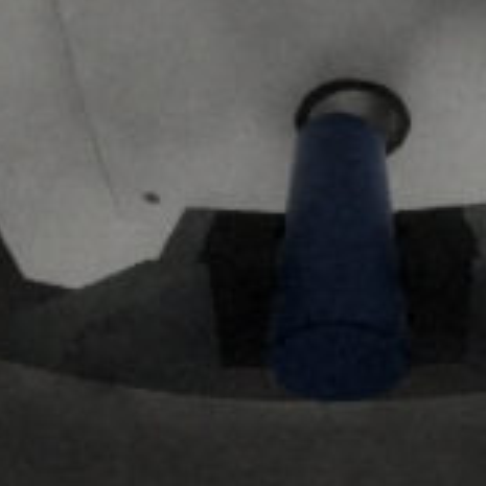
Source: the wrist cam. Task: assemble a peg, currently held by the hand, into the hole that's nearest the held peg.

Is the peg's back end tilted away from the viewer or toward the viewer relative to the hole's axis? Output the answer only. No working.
toward
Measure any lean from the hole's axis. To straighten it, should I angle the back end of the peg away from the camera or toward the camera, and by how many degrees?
Away from the camera, 11 degrees
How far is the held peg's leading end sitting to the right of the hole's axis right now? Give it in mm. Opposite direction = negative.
-2.5
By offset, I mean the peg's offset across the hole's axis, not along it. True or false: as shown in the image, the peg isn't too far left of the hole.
False
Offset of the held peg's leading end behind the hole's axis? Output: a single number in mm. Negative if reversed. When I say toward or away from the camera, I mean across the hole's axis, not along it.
-1.0
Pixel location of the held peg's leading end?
[339, 149]
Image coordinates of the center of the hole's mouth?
[353, 125]
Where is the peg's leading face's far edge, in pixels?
[339, 185]
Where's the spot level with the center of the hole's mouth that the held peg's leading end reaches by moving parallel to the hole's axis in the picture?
[339, 121]
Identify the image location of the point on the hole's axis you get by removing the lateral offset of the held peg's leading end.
[353, 153]
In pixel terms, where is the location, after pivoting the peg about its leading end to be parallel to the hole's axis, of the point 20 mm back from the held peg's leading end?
[337, 233]
